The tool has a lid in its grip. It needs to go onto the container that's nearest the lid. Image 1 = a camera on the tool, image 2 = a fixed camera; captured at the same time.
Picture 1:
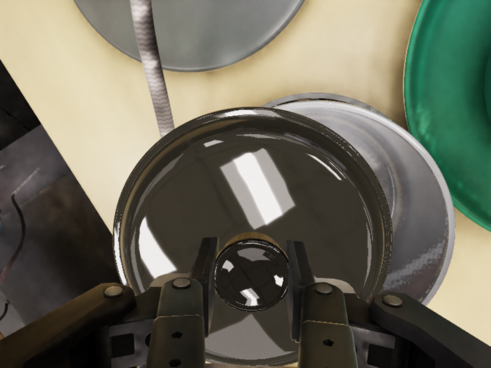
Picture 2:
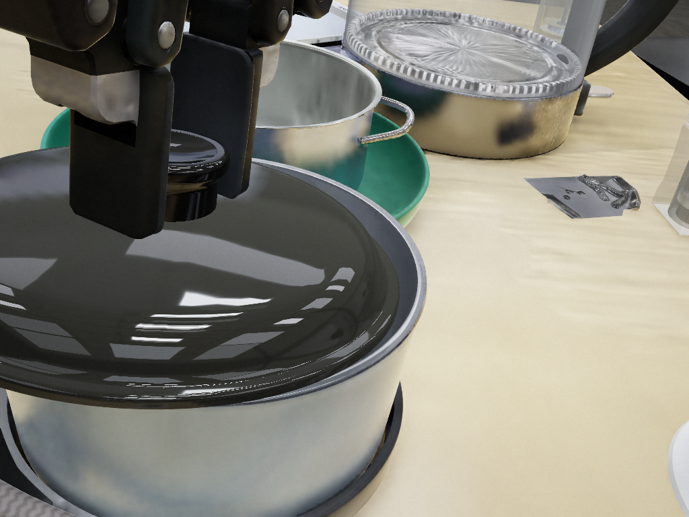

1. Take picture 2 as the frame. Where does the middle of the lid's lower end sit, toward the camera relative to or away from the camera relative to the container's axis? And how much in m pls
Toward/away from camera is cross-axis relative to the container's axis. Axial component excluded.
Toward, 0.0216 m
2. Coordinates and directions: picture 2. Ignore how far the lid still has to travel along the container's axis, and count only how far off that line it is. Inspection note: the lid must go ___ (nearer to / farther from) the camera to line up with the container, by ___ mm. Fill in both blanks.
Farther from, 21.6 mm
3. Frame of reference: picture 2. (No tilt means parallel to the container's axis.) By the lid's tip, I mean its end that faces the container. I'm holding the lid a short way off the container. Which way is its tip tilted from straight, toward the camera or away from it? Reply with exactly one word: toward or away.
toward
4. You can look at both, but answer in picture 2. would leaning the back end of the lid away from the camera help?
no
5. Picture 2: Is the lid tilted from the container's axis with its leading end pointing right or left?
Left
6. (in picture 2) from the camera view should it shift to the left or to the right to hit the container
to the right
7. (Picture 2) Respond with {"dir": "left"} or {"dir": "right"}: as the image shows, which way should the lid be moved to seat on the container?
{"dir": "right"}
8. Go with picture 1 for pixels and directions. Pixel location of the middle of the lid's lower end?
[251, 247]
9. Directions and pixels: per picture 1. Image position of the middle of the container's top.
[311, 237]
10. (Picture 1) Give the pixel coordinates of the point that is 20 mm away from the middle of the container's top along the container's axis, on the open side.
[312, 256]
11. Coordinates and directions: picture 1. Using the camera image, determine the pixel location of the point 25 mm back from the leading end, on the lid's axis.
[251, 273]
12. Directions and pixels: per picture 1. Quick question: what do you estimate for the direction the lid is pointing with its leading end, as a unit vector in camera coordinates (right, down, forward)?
[0.02, -0.24, 0.97]
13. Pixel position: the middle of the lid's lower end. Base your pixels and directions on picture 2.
[158, 254]
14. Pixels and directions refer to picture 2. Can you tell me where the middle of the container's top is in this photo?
[214, 248]
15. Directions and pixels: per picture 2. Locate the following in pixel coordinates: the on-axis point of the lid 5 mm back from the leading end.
[160, 236]
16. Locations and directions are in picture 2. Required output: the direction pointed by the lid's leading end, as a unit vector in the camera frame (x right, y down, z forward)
[-0.16, 0.89, 0.43]
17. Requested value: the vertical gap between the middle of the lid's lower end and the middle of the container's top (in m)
0.0121 m
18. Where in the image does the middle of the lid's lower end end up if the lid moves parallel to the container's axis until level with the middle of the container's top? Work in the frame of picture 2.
[159, 293]
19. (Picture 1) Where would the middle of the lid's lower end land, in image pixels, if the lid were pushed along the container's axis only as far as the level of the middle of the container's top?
[255, 236]
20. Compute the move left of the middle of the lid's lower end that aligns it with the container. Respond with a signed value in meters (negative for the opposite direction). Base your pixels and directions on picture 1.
-0.0257
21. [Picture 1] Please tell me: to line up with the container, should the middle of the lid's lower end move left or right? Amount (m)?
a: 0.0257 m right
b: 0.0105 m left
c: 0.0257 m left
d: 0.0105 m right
a
